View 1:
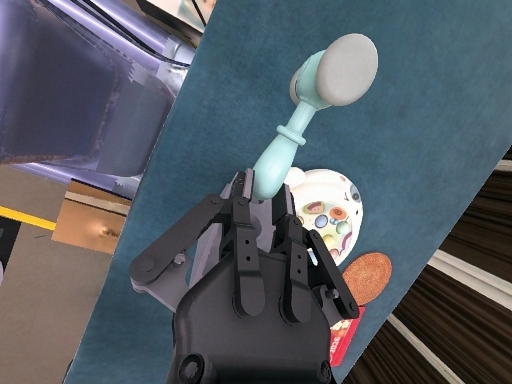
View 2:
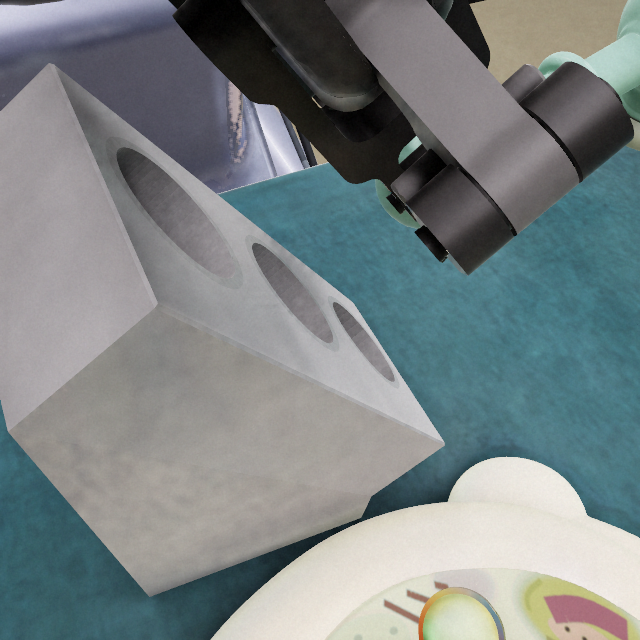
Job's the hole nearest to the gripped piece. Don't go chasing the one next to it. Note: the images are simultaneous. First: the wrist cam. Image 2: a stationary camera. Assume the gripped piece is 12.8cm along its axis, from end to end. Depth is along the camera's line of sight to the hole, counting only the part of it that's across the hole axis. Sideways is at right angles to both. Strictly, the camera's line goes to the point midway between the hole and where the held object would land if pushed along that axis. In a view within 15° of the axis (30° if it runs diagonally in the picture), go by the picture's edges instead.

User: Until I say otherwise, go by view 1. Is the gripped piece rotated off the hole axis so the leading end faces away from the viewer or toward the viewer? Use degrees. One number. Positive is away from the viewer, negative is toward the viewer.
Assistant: -17
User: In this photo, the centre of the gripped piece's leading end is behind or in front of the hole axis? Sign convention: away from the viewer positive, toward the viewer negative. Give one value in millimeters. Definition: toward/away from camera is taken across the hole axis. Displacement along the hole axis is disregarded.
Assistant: 3.1
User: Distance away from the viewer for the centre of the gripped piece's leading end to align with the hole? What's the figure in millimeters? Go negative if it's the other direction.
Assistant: -3.1
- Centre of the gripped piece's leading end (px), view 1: [255, 197]
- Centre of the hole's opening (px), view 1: [247, 224]
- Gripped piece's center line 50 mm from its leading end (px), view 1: [281, 152]
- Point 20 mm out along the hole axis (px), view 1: [256, 215]
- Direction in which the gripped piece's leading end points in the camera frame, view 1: [-0.47, 0.81, 0.36]
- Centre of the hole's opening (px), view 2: [293, 292]
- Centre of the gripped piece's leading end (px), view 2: [382, 202]
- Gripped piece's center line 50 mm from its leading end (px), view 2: [526, 122]
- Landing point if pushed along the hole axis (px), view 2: [291, 276]
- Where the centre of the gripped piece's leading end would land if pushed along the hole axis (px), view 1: [240, 214]
